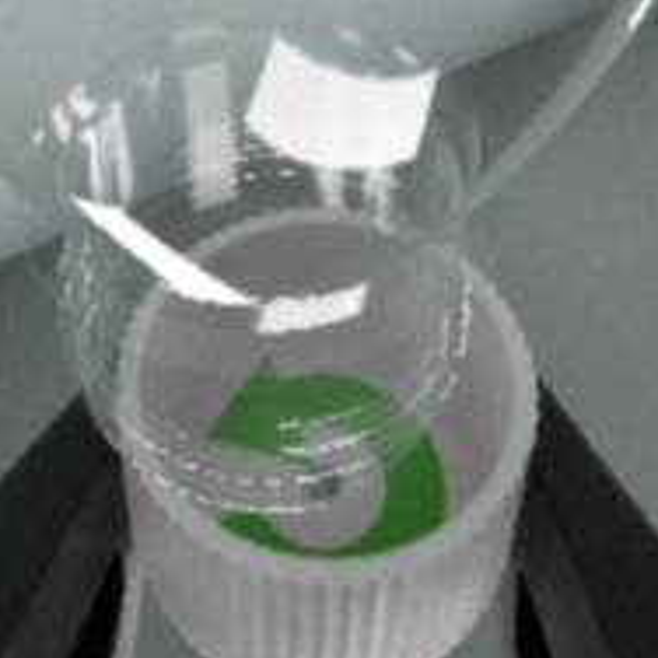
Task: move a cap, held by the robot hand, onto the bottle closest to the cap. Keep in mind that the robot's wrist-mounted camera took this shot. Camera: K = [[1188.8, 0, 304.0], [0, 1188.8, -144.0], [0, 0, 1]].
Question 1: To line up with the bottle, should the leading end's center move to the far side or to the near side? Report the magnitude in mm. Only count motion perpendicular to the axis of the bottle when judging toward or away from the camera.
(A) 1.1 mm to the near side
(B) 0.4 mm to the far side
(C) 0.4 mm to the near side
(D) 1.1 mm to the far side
D
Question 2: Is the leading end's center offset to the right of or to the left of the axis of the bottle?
right
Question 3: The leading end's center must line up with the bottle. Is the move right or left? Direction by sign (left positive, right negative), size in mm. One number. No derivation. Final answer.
4.5
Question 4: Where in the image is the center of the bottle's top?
(267, 337)
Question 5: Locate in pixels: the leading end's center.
(326, 367)
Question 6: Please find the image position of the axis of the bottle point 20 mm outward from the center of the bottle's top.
(269, 496)
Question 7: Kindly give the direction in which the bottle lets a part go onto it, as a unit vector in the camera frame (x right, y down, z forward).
[0.00, -0.87, -0.50]
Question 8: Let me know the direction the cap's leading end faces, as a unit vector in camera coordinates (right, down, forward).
[0.02, -0.85, -0.52]
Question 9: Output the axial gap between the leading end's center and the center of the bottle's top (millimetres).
2.0
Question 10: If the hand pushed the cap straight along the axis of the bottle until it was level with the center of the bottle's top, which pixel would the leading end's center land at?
(326, 350)
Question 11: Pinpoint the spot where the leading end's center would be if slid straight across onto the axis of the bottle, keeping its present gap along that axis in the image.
(267, 355)
